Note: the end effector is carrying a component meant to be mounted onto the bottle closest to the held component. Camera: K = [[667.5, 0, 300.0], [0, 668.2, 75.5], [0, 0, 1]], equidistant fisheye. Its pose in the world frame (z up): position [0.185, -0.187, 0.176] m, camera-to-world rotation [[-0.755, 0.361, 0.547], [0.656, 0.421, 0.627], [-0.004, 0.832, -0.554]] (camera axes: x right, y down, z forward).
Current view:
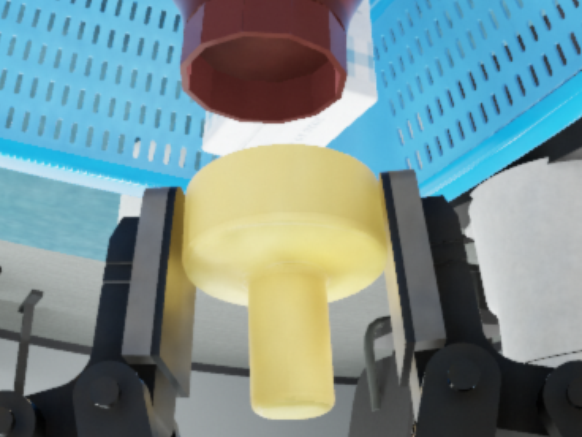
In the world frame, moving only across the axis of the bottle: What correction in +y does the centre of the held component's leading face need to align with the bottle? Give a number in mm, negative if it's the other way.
-13
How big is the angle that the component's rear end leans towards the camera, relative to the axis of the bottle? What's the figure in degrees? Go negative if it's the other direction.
8
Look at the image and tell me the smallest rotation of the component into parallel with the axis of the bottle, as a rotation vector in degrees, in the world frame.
[-4, 8, 0]
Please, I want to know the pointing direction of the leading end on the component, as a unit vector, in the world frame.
[0.14, 0.07, -0.99]
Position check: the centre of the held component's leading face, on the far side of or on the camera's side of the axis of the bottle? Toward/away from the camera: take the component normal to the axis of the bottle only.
Far side
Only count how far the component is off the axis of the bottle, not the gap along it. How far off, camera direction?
13 mm too far from the camera.
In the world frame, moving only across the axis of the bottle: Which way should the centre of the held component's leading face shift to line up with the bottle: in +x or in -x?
-x
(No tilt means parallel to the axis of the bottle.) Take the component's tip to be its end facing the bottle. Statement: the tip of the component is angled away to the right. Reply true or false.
false
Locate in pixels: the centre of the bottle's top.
[262, 82]
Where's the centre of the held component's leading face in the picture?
[283, 199]
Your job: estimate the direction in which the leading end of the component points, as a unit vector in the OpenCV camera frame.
[-0.05, -0.74, 0.67]
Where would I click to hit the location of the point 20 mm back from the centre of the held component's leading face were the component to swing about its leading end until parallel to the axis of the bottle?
[281, 292]
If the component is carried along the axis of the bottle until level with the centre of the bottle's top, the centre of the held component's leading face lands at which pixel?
[284, 116]
